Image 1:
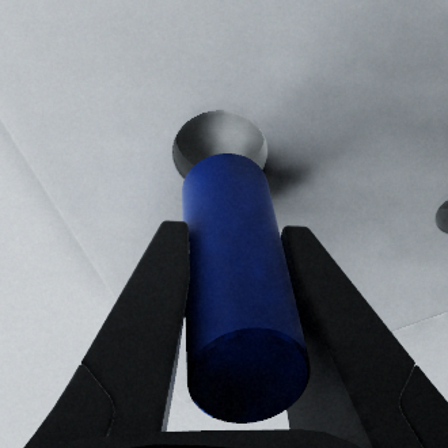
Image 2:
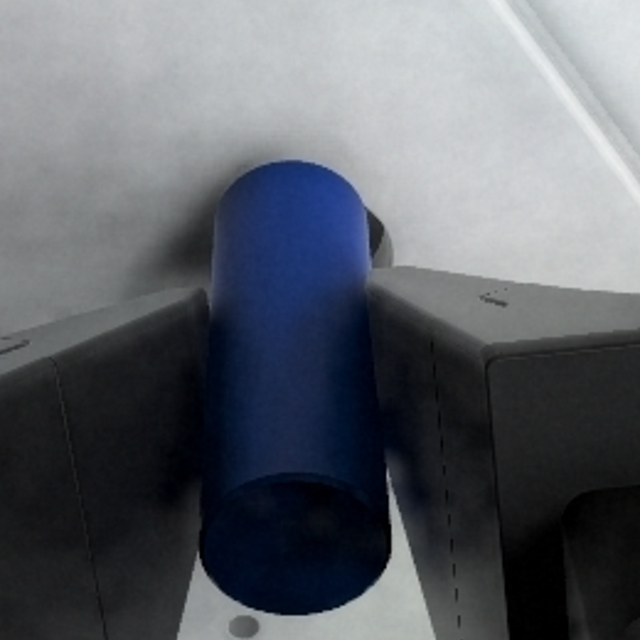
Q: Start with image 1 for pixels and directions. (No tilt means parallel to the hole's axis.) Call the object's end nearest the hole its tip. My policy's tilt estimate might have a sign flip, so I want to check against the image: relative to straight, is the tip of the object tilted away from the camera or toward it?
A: The tip is tilted away from the camera.
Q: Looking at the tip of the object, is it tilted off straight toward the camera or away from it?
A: Away
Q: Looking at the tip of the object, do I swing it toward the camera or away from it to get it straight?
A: Toward
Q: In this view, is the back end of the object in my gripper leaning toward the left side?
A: No
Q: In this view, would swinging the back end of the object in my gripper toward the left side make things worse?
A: No
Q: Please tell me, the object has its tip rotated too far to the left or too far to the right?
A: Too far to the left.
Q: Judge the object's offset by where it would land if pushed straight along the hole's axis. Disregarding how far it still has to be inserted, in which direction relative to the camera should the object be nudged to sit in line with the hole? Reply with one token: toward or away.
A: toward
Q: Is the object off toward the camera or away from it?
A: away
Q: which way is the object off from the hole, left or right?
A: right
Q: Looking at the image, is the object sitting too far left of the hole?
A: No
